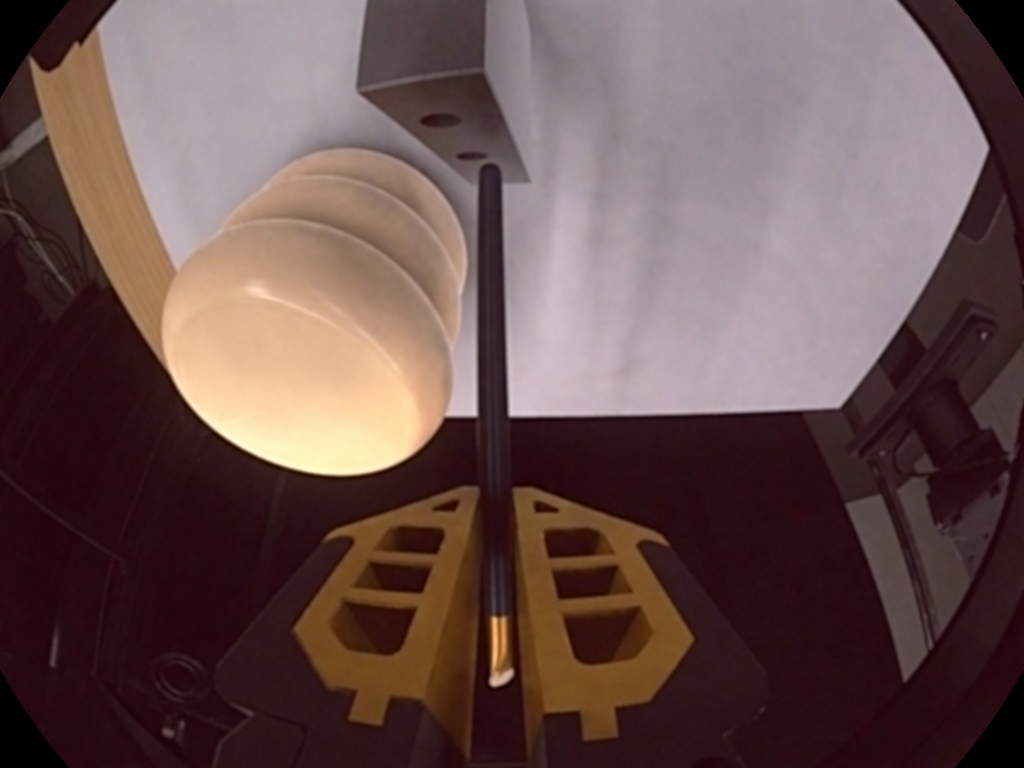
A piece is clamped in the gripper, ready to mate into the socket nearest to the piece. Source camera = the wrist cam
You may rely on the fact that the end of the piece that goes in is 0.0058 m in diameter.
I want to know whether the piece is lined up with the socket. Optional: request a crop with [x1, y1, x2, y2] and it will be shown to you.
[390, 120, 570, 300]
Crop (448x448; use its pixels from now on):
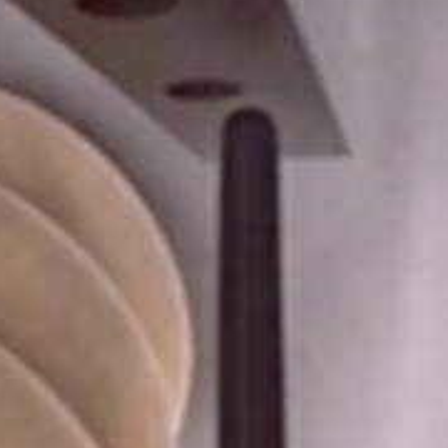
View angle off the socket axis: 73.6°
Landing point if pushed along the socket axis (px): (249, 66)
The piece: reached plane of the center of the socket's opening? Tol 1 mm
No
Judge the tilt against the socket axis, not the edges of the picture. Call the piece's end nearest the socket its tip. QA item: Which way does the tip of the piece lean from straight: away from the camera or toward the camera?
The tip leans 2.5° toward the camera.
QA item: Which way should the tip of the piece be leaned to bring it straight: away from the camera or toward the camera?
The tip should be leaned 2.5° away from the camera.
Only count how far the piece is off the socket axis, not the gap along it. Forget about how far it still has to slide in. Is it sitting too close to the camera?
Yes
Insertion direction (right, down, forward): [0.00, -0.96, -0.27]
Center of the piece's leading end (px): (249, 108)
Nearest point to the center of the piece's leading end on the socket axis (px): (203, 129)
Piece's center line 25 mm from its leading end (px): (251, 432)
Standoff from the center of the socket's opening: 3.4 mm
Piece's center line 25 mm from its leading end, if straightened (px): (250, 433)
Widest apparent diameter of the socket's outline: 79 px
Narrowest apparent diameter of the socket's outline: 21 px
